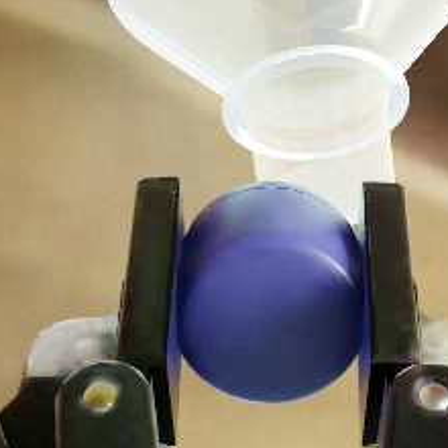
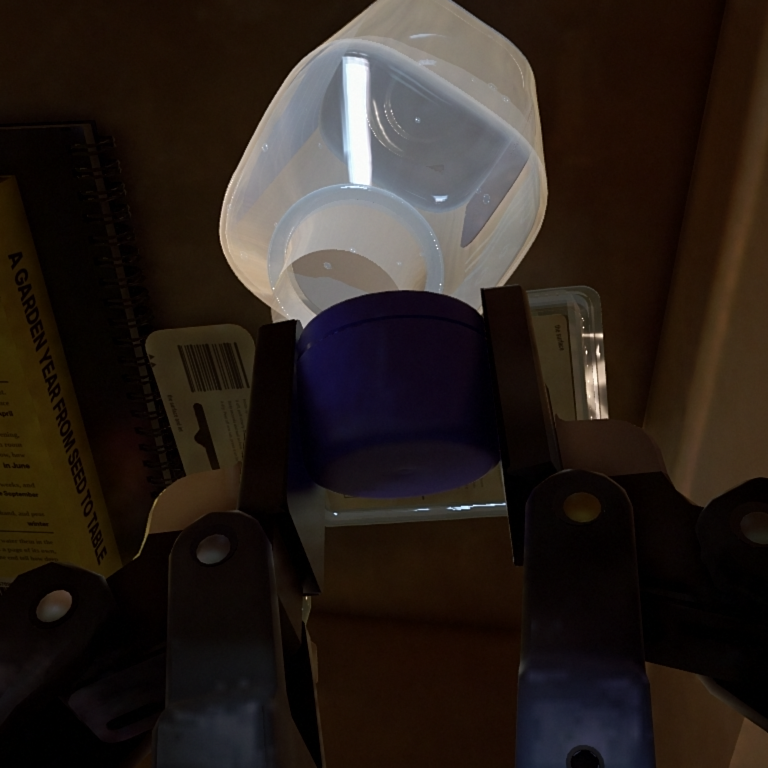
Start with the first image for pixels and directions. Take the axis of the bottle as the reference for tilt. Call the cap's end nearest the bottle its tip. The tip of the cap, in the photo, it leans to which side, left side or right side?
right

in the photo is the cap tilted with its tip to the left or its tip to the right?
right

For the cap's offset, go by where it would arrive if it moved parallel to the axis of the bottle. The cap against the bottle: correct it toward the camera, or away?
away

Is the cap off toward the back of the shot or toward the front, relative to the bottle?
Toward the front

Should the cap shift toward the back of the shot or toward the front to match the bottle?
Toward the back

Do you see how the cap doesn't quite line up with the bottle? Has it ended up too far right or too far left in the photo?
It's ended up too far left.

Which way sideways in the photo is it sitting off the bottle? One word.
left

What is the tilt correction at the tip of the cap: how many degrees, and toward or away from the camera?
37° toward the camera

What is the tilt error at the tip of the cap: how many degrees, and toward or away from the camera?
37° away from the camera
